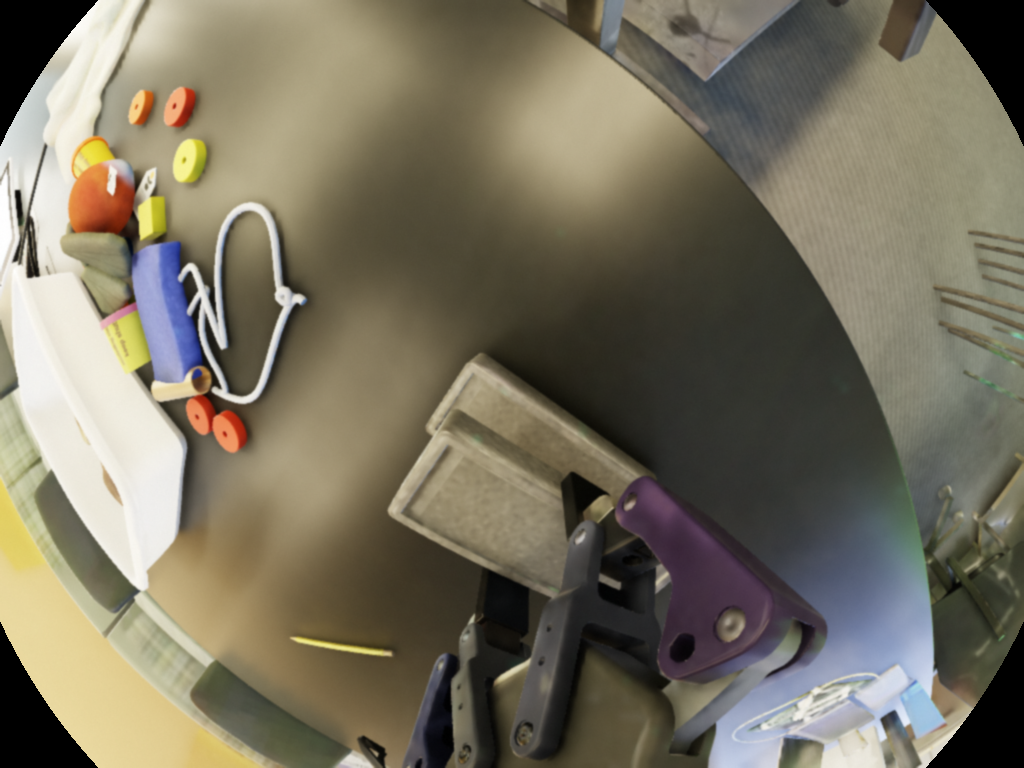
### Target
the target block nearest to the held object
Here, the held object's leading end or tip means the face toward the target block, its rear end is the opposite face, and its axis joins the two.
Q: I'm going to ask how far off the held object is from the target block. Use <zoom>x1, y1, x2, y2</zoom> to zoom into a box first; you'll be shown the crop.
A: <zoom>370, 320, 760, 710</zoom>
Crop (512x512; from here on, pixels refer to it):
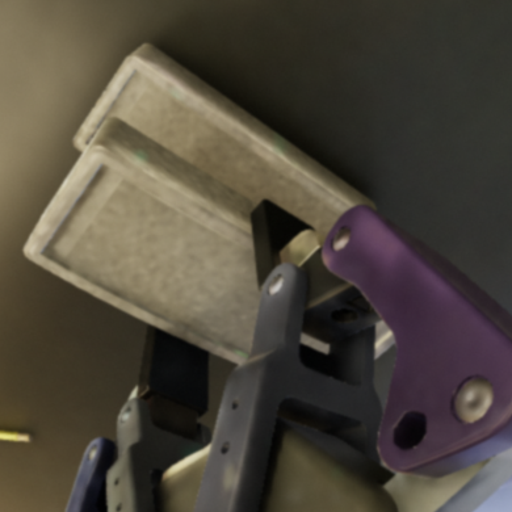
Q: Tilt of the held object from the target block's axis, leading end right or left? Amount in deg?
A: left, 7 deg
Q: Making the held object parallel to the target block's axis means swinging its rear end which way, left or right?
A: left
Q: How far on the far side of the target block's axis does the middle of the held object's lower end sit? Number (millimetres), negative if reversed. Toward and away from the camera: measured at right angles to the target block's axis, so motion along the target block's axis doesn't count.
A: +9.9
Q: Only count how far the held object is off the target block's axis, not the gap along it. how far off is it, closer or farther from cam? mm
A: farther, 9.9 mm
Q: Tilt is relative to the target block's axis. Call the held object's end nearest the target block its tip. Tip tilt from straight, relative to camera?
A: 2° away from the camera.
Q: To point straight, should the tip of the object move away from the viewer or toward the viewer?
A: toward
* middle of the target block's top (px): [232, 193]
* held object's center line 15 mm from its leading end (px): [230, 280]
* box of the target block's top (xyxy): [68, 50, 390, 301]
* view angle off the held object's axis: 38 deg
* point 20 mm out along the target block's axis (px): [227, 222]
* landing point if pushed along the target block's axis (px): [233, 214]
